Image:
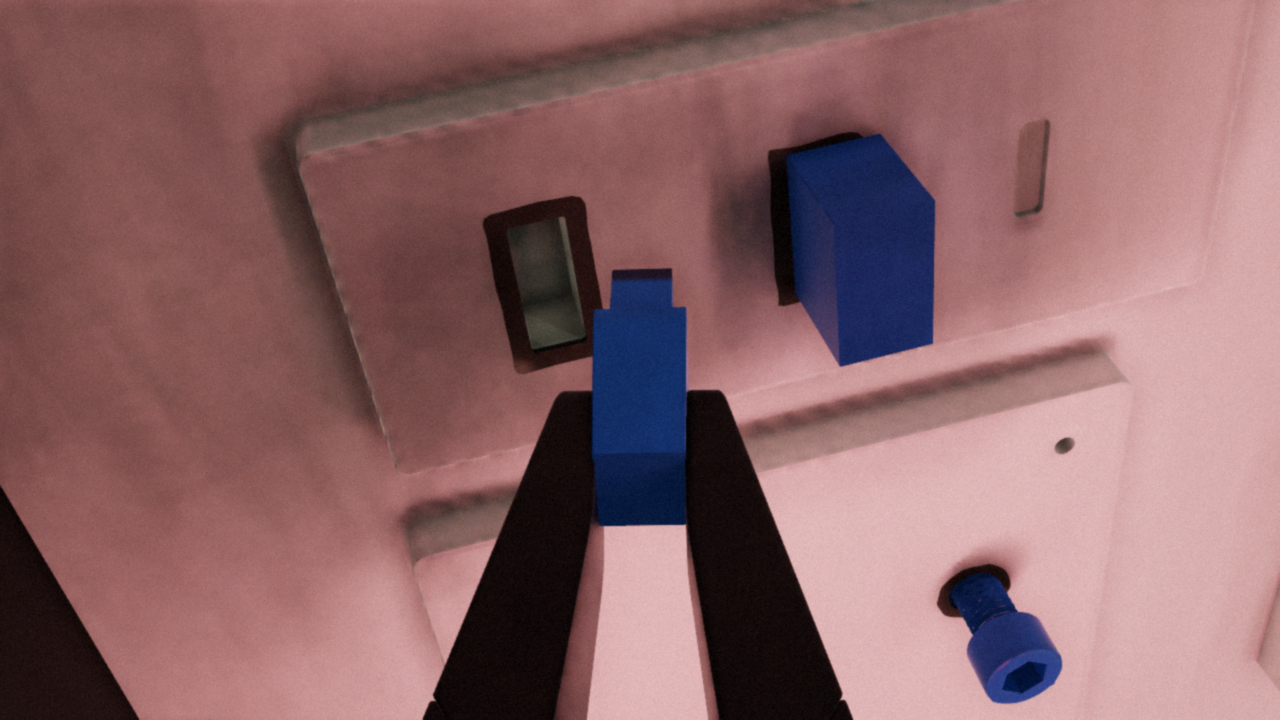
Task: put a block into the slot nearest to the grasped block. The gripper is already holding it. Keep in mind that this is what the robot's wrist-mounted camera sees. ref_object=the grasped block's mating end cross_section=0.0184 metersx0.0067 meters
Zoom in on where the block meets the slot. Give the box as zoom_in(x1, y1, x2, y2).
zoom_in(380, 60, 870, 550)
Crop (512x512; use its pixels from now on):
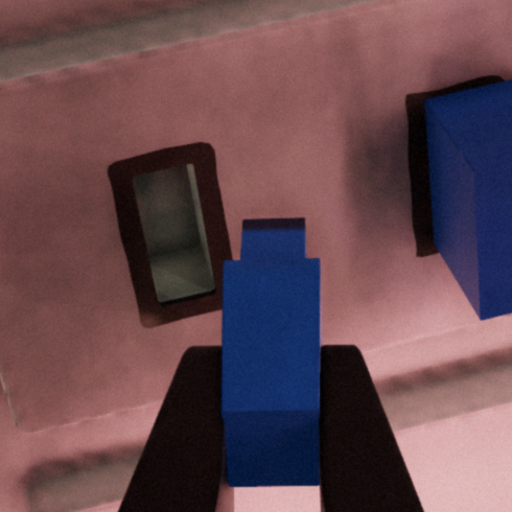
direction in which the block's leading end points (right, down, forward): [0.02, -0.60, 0.80]
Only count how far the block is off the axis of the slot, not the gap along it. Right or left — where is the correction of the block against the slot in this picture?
Left
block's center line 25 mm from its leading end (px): [273, 443]
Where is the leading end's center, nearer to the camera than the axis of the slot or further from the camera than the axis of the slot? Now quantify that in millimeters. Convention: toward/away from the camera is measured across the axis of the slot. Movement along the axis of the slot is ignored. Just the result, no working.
nearer, 0.7 mm
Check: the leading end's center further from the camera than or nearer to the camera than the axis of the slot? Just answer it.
nearer
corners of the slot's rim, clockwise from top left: [130, 176], [194, 162], [218, 294], [158, 308]
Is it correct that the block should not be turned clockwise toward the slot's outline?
Yes
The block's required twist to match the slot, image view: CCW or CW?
CCW
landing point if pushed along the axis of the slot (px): [246, 208]
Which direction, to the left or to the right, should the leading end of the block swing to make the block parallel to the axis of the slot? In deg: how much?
left, 14°
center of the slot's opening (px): [176, 237]
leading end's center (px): [277, 288]
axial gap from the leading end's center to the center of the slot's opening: 16.6 mm
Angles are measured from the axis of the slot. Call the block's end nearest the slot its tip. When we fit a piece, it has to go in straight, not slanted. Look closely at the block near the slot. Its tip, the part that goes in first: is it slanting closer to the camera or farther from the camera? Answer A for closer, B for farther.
B
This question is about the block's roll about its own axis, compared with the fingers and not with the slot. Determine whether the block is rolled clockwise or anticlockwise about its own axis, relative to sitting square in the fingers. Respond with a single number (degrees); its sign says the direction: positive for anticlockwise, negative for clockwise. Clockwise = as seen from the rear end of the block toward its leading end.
1
